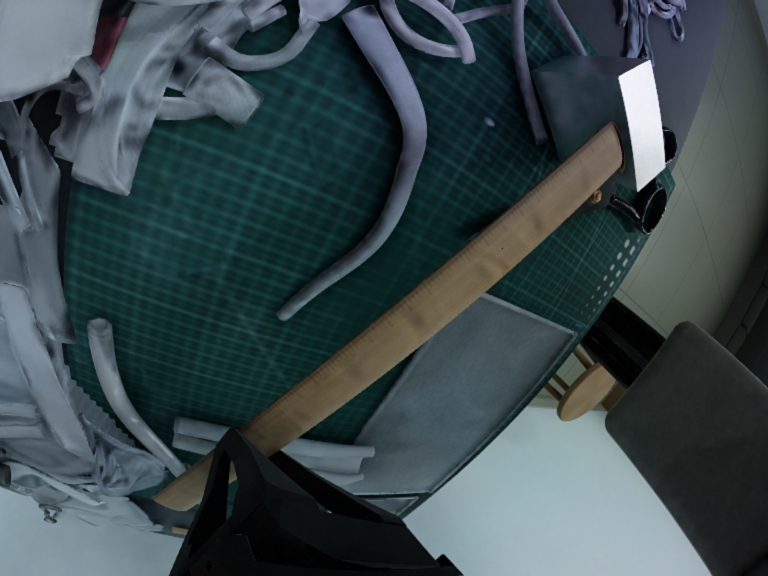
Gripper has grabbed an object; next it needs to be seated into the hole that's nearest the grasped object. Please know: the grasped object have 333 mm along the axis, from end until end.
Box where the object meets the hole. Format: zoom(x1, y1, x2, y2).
zoom(500, 80, 690, 270)
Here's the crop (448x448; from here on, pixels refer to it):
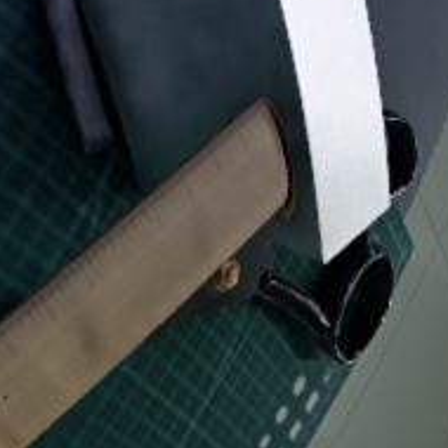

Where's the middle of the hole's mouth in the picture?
(283, 161)

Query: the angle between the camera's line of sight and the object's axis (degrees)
48

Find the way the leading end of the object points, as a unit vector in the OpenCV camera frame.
[0.77, -0.64, -0.08]

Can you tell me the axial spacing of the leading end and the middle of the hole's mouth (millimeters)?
10.1

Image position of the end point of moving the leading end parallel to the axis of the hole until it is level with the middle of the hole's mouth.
(301, 133)

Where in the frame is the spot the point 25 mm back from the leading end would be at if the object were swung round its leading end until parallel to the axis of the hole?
(208, 201)

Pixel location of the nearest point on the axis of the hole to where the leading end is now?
(259, 179)

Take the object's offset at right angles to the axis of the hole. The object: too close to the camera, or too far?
Too close

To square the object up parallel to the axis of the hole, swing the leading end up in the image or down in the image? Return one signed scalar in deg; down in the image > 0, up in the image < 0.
+5

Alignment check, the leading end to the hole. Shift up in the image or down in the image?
Down

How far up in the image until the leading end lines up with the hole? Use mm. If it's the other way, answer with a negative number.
-2.5
